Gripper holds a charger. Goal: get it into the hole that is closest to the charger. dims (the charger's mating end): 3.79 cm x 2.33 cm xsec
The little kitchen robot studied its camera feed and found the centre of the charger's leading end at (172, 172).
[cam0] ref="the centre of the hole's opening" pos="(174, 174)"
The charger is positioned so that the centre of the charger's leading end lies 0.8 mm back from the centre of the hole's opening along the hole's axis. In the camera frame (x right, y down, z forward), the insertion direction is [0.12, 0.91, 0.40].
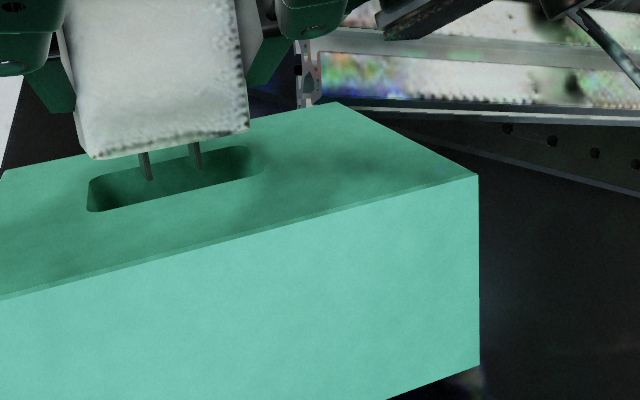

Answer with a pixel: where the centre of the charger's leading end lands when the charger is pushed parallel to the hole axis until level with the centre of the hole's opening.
(173, 175)
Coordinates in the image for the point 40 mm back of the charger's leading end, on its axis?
(143, 3)
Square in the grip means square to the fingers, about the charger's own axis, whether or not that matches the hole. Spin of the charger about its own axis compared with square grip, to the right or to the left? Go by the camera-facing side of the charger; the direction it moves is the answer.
Right
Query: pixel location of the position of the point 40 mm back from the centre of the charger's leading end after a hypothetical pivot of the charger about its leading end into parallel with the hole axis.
(131, 4)
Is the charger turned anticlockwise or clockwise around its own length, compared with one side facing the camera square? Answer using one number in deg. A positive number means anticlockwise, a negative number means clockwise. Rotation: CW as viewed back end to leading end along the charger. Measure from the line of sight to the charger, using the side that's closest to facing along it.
14
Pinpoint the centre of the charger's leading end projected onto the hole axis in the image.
(174, 171)
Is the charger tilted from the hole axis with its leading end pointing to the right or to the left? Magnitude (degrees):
Left, 4 degrees
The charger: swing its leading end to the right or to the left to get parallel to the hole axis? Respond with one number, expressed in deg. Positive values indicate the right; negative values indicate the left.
4
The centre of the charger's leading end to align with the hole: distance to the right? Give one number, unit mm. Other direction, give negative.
0.4
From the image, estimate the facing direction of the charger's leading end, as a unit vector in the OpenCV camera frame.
[0.07, 0.94, 0.34]
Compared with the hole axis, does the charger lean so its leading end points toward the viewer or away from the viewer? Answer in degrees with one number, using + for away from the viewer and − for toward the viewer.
-3
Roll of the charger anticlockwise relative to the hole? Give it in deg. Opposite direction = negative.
11
